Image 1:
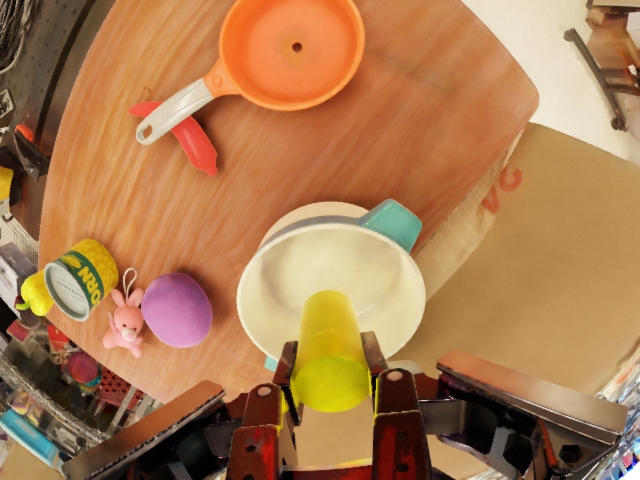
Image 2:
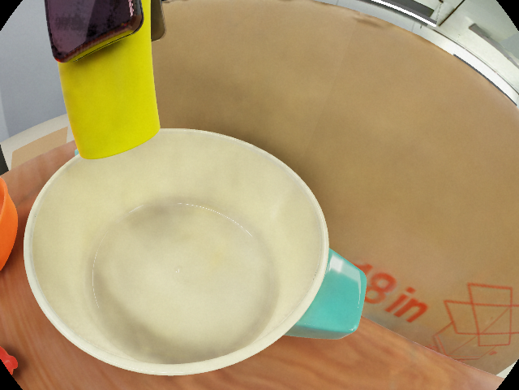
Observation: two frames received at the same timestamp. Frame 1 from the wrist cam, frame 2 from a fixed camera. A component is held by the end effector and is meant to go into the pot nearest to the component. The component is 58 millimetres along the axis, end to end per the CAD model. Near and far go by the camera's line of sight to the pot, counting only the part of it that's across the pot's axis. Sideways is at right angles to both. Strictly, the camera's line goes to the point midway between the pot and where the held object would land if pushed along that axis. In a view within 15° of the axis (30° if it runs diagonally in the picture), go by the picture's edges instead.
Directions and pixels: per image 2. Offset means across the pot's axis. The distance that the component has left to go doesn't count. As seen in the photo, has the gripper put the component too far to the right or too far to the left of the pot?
It has put it too far to the left.
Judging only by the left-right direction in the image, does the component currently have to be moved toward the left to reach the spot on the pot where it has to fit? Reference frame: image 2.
No
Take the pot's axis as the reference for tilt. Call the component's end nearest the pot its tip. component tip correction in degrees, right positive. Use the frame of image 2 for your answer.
-10
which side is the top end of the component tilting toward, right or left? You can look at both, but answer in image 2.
left
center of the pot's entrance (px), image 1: (331, 314)
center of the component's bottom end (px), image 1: (328, 314)
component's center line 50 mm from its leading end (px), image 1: (331, 373)
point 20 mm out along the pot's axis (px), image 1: (332, 336)
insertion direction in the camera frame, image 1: [0.01, -0.42, 0.91]
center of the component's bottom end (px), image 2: (119, 138)
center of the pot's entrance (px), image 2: (171, 190)
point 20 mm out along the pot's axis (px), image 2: (171, 142)
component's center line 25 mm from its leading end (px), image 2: (105, 64)
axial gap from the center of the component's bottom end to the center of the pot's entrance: 21 mm
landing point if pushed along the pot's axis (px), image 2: (126, 188)
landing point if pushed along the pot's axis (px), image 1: (327, 291)
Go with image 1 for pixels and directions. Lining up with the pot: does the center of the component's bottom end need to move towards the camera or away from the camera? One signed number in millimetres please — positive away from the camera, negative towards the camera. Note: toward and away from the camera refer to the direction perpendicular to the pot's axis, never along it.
18
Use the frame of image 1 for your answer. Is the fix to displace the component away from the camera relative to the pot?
Yes
